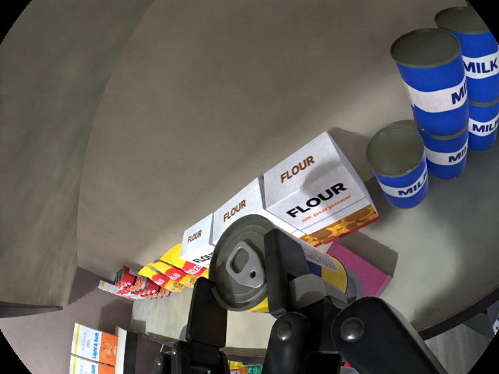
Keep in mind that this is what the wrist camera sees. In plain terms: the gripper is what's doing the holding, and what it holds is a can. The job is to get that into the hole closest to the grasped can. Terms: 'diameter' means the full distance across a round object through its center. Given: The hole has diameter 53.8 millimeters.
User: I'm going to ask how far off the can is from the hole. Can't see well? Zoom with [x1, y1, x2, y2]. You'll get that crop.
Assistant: [190, 144, 420, 374]
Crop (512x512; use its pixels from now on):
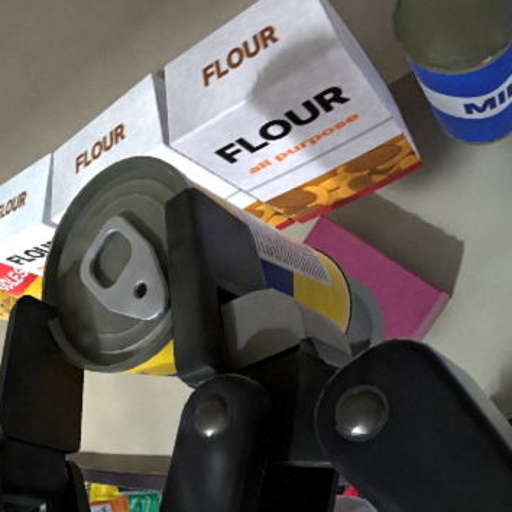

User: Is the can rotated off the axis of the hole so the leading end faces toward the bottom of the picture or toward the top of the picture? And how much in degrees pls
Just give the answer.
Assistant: down, 1°

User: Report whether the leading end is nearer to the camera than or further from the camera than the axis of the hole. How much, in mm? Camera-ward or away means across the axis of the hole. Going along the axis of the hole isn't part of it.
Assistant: nearer, 13.8 mm

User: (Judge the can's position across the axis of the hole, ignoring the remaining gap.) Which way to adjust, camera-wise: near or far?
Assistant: Far.
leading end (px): x=289, y=313
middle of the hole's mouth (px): x=323, y=334
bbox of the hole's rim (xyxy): [278, 284, 371, 384]
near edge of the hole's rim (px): x=370, y=341
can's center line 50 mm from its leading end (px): x=213, y=293
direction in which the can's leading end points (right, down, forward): [0.70, 0.48, 0.52]
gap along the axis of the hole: 69.1 mm
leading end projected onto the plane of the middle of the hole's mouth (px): x=350, y=324
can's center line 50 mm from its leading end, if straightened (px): x=211, y=294
